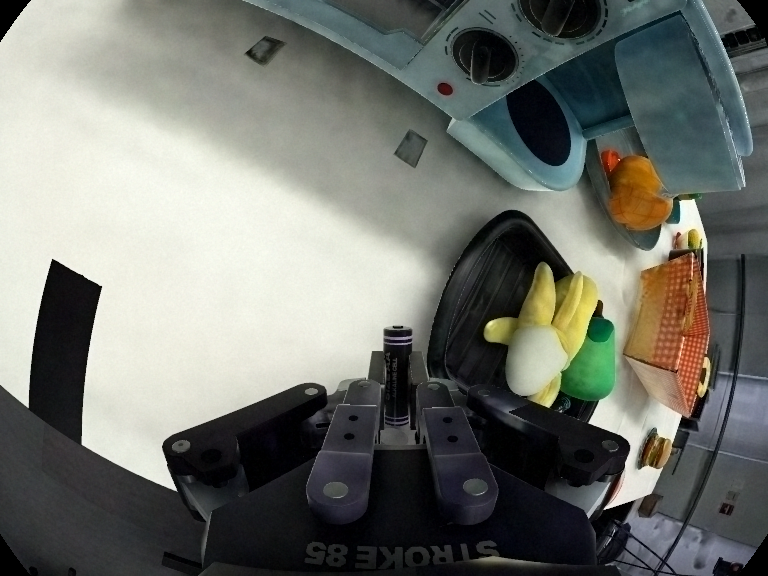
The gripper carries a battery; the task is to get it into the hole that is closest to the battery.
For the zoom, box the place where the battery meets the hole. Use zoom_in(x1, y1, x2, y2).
zoom_in(320, 310, 500, 490)
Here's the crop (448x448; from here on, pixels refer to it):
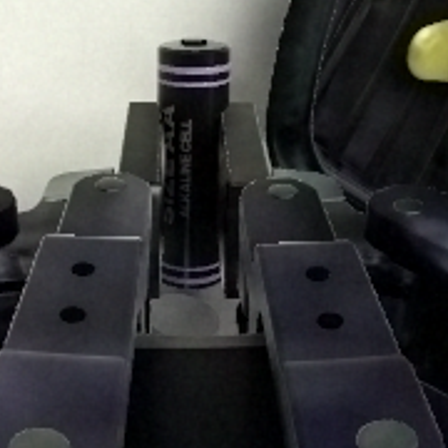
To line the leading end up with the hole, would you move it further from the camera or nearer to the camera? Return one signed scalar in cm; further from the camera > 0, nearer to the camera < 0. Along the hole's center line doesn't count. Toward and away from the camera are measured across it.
-1.0
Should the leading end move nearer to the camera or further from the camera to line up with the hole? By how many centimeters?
1.0 cm nearer
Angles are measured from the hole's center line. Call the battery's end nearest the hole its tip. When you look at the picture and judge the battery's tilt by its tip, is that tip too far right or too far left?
The tip is too far right.
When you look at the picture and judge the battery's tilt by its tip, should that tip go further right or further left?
The tip should go further left.
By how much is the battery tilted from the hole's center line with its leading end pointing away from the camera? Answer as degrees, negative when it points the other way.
-7.6
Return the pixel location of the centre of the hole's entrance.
[182, 316]
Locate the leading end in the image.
[190, 276]
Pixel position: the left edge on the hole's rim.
[145, 306]
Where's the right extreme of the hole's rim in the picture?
[219, 325]
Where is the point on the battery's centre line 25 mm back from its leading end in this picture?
[192, 164]
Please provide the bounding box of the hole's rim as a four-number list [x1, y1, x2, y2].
[145, 293, 220, 340]
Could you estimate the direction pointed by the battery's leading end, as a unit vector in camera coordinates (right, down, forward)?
[0.00, 1.00, 0.03]
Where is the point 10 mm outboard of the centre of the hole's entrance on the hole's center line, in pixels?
[193, 277]
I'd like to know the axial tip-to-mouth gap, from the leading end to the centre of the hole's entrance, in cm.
0.3
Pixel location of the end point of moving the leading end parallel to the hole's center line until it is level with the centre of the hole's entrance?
[187, 288]
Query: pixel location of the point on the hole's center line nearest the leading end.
[186, 303]
